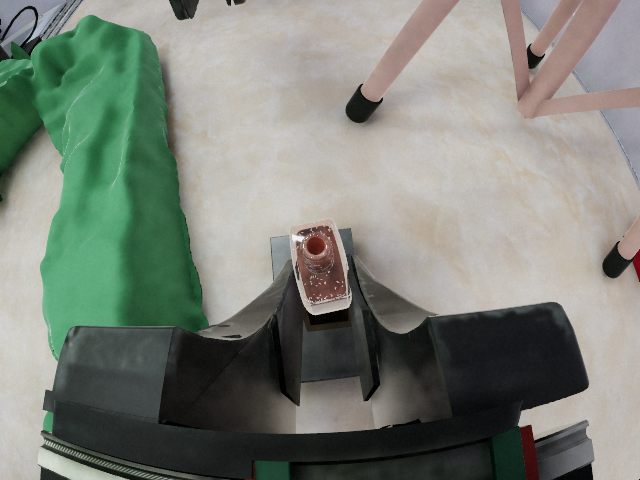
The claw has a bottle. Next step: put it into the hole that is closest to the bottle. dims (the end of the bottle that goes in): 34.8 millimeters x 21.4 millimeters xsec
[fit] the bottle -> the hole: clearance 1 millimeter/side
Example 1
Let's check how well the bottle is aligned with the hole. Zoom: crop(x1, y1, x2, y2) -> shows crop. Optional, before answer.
crop(250, 210, 400, 360)
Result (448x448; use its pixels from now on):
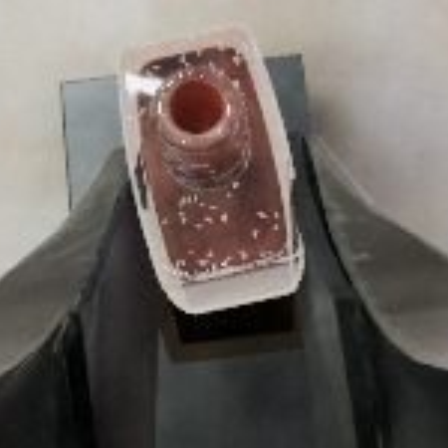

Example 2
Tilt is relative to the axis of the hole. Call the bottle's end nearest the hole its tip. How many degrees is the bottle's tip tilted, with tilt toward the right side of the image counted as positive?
3°

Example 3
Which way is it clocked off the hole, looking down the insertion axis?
Counterclockwise

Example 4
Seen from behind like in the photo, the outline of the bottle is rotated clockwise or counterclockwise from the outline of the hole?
counterclockwise

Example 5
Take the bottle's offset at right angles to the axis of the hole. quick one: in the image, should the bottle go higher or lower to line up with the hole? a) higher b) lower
b

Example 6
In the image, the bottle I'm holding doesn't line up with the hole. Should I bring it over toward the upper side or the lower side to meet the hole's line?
lower

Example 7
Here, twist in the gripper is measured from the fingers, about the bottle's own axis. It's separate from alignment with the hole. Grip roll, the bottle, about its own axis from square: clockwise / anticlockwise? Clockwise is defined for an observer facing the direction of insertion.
anticlockwise

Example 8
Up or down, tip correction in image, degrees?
Up 3°

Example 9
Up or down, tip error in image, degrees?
Down 3°
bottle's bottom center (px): x=221, y=208
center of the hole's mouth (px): x=225, y=230
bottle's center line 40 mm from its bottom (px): x=199, y=120
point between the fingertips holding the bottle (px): x=213, y=132
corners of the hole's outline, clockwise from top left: x=146, y=136, x=279, y=120, x=309, y=328, x=168, y=345
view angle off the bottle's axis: 16°
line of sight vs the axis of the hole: 11°
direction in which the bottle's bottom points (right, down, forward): [0.08, 0.39, 0.92]
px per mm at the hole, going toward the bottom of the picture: 5.7
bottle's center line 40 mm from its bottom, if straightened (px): x=218, y=137
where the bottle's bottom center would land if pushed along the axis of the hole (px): x=222, y=219
